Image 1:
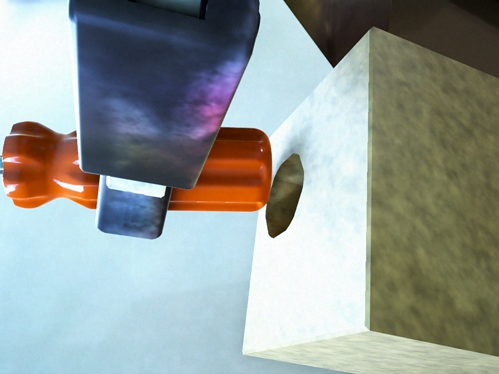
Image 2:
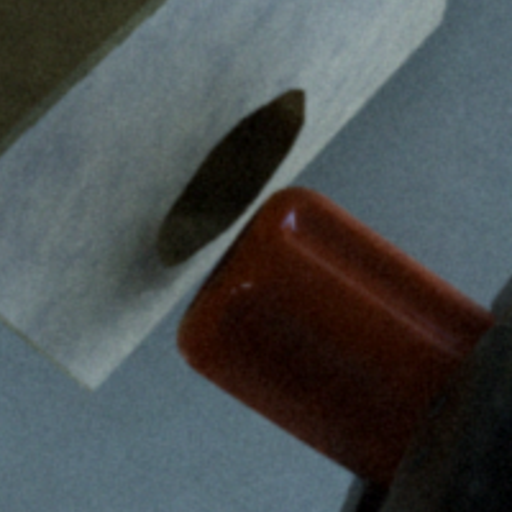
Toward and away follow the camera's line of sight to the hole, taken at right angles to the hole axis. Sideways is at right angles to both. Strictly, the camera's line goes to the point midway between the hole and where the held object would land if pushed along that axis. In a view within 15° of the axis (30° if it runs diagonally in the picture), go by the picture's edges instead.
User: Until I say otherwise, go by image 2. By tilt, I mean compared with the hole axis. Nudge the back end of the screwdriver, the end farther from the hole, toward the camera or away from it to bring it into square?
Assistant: Toward the camera

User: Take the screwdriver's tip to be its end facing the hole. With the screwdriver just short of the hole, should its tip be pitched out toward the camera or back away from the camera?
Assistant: Back away from the camera

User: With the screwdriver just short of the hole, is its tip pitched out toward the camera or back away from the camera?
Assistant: Out toward the camera

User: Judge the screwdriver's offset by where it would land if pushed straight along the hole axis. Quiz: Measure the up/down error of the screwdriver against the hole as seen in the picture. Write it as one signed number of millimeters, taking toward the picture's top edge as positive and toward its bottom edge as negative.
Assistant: -9.0 mm

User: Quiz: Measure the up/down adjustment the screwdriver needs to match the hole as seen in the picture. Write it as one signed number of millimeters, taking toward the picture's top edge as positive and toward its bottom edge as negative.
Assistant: +9.0 mm

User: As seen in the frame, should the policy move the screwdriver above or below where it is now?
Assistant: Above

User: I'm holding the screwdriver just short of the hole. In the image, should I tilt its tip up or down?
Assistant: Up

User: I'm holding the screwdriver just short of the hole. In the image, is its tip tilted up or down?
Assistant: Down
